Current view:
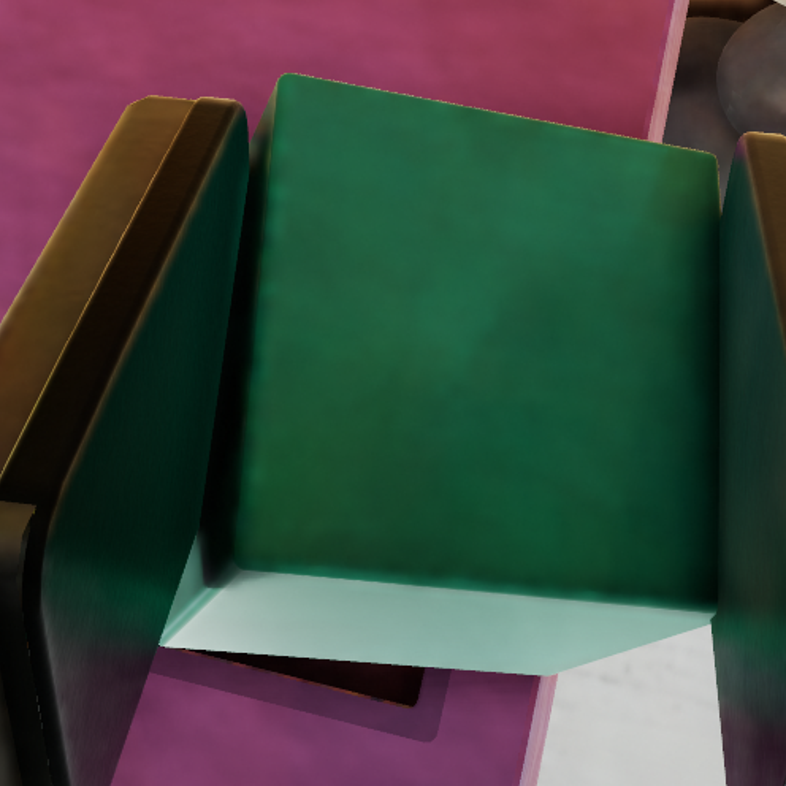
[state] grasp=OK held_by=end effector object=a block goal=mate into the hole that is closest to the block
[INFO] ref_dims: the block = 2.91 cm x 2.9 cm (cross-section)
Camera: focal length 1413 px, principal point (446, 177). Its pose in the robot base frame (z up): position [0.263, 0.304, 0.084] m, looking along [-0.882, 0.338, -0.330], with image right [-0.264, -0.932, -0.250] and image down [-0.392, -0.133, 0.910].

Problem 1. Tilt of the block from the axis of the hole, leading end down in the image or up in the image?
Down
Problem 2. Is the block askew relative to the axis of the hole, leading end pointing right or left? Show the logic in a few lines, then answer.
Leading end at (371, 459)
20 mm back along its center line: (457, 379)
If it were straight, that would be at (315, 399)
The difference has a component of 136.9 px right
At about 15.9 px/mm, that's 136.9 / 15.9 = 8.6 mm
Its back end leans asin(8.6 / 20) = 25° that way, so its leading end points left
Answer: Left
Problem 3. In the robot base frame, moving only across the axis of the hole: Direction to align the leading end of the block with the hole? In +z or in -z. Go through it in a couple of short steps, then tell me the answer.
Move right ≈ -9.5 mm, along [-0.14, -0.96, -0.25]
Move down in the image ≈ -0.9 mm, along [-0.04, -0.25, 0.97]
z: -9.5 × -0.25 + -0.9 × 0.97 = 1.5 mm
Answer: +z
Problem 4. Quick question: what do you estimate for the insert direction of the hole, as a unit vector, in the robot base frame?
[-0.99, 0.15, 0.00]
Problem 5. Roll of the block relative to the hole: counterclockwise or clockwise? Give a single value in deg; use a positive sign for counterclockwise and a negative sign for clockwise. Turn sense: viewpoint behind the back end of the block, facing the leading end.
11
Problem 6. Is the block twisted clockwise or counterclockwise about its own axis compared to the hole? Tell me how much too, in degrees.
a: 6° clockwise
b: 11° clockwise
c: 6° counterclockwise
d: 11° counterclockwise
d
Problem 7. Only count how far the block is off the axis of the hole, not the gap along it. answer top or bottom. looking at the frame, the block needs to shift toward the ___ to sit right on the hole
top
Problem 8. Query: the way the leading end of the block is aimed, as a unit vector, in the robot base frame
[-0.83, 0.53, 0.18]
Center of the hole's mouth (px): (283, 478)
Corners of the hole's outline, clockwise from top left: (169, 275), (498, 340), (415, 710), (61, 621)
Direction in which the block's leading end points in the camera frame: [-0.32, 0.42, 0.85]
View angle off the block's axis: 21°
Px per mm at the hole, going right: 11.7
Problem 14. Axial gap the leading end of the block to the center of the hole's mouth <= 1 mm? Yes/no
No
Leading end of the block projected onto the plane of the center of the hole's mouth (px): (396, 486)
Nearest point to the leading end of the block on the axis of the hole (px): (246, 450)
